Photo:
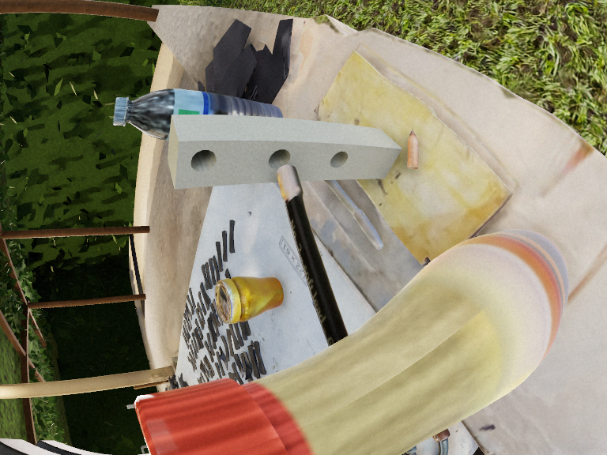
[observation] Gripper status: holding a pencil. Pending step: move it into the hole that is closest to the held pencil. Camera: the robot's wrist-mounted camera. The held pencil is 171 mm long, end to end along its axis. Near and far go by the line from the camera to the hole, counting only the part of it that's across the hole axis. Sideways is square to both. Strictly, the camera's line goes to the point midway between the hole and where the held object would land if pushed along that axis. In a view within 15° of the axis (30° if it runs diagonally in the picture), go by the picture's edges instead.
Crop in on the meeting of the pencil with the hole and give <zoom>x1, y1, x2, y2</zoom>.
<zoom>230, 100, 360, 230</zoom>
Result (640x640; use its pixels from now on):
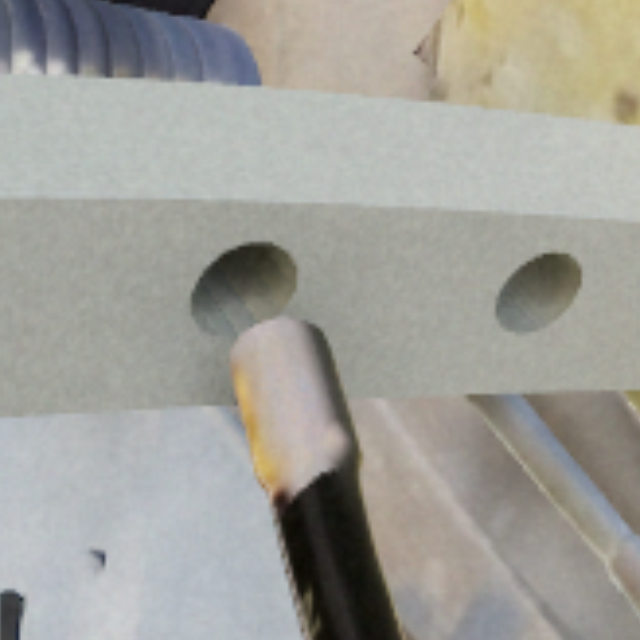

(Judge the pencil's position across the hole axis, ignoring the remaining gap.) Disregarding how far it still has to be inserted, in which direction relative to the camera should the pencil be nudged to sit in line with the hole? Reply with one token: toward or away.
toward

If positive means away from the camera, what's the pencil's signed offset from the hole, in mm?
+2 mm

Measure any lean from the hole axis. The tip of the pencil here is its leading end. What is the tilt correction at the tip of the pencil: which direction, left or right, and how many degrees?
Left, 12°

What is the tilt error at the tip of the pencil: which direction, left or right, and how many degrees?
Right, 12°
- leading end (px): (277, 350)
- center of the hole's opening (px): (244, 291)
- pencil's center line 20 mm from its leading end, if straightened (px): (353, 461)
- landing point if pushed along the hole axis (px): (244, 303)
